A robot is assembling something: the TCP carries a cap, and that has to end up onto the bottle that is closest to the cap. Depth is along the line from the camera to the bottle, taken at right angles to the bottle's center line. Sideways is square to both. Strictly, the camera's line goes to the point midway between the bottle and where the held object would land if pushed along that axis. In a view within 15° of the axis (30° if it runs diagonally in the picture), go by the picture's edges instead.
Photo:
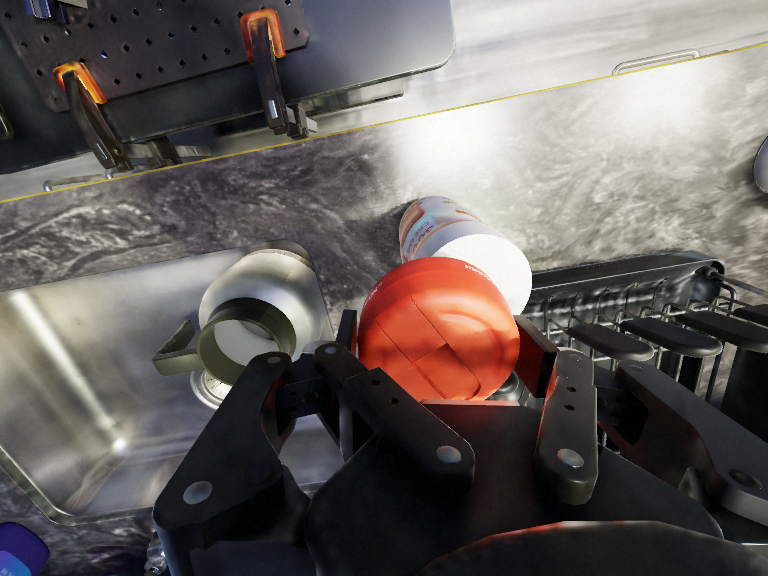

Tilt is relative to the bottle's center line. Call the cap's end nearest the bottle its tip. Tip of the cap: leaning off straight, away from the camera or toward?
Toward
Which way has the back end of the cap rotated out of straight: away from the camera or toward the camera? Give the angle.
Away from the camera, 6°
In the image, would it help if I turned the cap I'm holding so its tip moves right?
No
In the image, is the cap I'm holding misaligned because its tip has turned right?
Yes
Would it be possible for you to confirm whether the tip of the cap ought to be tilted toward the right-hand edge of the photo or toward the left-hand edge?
It ought to be tilted toward the left-hand edge.
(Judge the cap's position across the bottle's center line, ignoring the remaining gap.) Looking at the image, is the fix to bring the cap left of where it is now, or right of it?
The fix is to bring it right.
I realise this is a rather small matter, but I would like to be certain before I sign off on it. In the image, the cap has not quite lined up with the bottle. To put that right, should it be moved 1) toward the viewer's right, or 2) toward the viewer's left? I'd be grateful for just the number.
1
